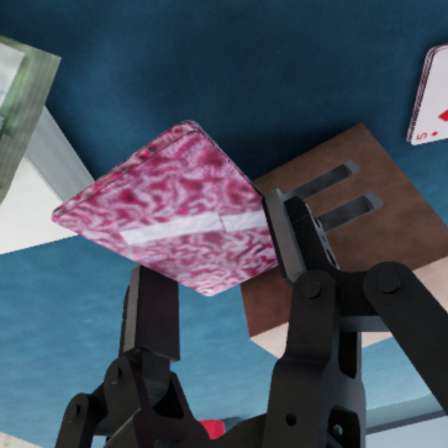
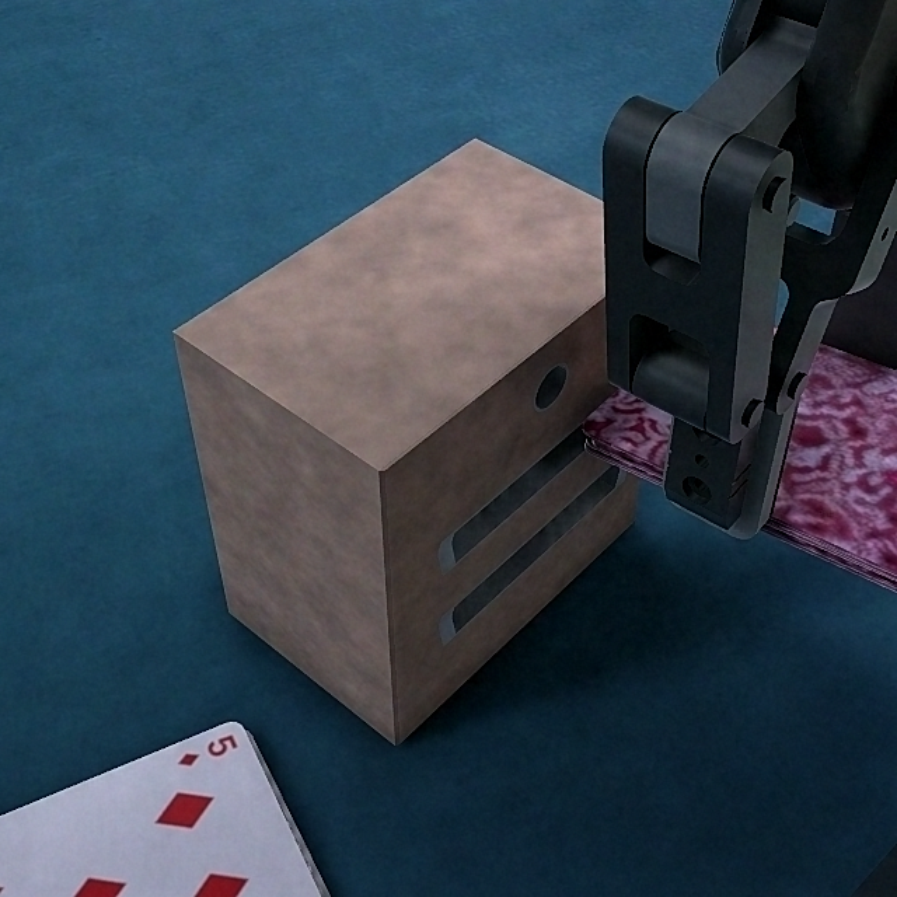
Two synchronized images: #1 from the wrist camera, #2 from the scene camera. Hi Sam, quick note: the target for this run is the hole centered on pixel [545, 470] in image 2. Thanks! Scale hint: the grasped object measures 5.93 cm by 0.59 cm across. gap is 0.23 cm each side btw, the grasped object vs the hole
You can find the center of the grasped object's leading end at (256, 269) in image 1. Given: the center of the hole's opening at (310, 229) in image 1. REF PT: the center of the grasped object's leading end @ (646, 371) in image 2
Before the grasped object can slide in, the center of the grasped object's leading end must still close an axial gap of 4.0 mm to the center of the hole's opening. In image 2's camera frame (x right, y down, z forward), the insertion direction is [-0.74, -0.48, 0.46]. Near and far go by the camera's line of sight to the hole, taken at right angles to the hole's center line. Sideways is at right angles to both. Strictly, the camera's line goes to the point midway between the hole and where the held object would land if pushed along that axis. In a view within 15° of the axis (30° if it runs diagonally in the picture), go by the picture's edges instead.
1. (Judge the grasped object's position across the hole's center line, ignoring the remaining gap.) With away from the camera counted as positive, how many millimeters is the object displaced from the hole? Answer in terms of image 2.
11.8 mm
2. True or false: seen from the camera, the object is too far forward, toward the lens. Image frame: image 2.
False
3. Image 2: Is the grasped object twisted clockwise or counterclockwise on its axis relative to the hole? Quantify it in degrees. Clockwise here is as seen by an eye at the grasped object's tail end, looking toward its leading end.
1° clockwise
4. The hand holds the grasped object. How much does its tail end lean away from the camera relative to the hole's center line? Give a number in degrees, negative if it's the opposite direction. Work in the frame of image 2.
-3
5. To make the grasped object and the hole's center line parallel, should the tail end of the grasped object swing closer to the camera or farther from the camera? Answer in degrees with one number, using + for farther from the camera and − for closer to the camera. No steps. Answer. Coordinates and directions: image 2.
3
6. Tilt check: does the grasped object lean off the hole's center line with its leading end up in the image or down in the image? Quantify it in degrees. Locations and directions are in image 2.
7° down
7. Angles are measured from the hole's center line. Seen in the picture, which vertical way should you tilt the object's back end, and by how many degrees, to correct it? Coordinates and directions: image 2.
Down, 7°
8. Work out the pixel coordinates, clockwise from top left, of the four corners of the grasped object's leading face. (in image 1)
(210, 286), (304, 240), (308, 250), (211, 297)
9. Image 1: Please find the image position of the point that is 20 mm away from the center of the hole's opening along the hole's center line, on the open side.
(295, 206)
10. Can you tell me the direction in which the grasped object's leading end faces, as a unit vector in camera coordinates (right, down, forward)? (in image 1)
[0.51, 0.46, 0.73]
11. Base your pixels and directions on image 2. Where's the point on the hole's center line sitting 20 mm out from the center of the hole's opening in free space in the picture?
(615, 514)
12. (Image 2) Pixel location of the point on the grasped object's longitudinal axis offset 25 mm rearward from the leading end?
(741, 410)
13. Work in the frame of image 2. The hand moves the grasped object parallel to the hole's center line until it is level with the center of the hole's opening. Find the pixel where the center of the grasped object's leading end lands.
(632, 364)
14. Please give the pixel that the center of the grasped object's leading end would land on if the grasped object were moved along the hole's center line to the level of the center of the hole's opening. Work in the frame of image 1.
(259, 273)
